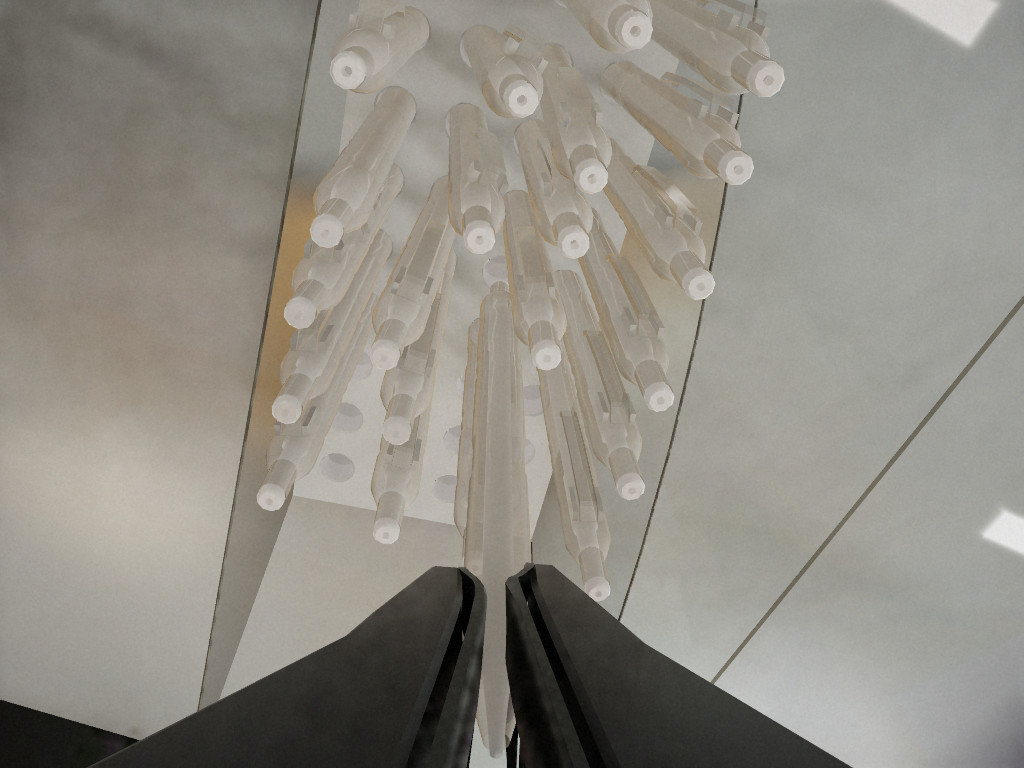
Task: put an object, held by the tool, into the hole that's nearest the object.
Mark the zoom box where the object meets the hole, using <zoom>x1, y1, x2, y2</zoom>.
<zoom>440, 200, 580, 340</zoom>
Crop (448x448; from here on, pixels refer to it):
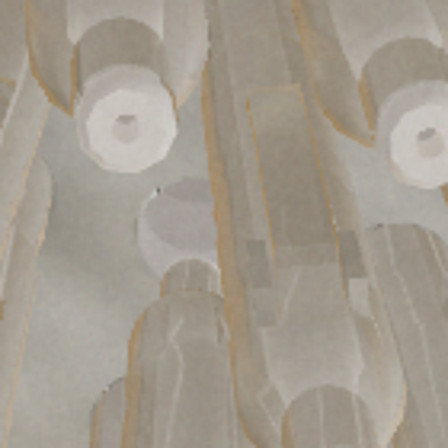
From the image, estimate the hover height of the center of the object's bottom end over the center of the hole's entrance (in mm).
17.7 mm
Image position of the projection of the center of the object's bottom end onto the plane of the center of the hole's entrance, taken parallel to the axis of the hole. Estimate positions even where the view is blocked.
[194, 198]
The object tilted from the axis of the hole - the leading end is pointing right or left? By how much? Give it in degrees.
0°
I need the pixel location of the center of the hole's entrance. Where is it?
[195, 237]
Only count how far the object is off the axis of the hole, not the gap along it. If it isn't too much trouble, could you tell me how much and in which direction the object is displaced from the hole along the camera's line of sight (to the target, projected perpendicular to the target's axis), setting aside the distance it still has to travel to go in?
3.4 mm toward the camera
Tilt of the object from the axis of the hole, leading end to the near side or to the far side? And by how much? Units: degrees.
far side, 2°
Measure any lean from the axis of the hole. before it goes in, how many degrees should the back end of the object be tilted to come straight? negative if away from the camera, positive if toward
-2°
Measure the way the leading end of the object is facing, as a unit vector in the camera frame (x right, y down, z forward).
[-0.01, -0.45, 0.90]
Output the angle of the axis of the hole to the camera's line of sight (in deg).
21°
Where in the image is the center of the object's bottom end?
[192, 279]
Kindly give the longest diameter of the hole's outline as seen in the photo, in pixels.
115 px
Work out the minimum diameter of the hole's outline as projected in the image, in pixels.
108 px
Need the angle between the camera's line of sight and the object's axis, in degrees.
20°
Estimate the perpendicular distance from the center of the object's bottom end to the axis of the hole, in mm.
3.4 mm
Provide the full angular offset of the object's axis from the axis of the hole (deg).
2°
